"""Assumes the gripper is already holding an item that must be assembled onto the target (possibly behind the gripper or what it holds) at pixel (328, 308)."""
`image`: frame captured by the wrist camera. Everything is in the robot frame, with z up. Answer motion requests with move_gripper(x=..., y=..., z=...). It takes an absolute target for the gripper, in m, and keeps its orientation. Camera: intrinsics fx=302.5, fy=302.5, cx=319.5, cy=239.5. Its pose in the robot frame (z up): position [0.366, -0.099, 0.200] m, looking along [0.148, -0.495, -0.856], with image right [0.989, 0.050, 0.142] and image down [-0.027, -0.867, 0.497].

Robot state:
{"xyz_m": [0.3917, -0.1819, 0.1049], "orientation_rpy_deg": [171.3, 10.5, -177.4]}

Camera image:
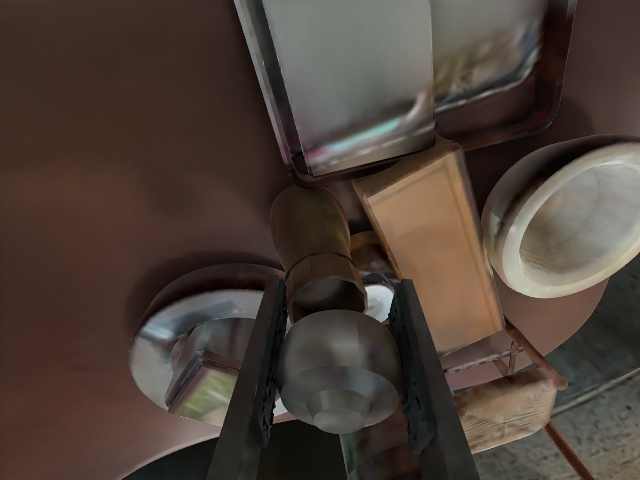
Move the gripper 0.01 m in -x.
move_gripper(x=0.3817, y=-0.1819, z=0.1049)
